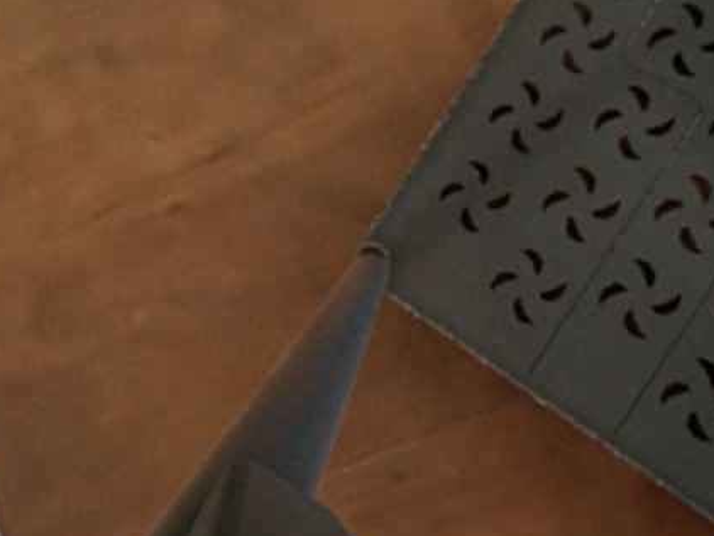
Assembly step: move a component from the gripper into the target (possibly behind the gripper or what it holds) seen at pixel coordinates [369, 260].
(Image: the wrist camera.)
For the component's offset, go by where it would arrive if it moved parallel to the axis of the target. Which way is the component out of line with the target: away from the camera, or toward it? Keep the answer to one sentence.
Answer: It is out of line toward the camera.
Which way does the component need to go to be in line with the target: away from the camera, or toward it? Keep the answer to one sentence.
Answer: It needs to go away from the camera.
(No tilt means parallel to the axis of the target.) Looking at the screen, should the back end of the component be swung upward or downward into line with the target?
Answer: upward
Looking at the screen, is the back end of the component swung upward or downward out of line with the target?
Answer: downward
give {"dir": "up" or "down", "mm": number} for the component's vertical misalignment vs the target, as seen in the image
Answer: {"dir": "down", "mm": 2.7}
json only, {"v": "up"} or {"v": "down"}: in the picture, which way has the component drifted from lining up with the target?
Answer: {"v": "down"}
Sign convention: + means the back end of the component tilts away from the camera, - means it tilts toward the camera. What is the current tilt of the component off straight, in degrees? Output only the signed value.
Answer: -16.7
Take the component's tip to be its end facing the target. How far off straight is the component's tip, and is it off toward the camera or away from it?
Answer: 16.7°, away from the camera
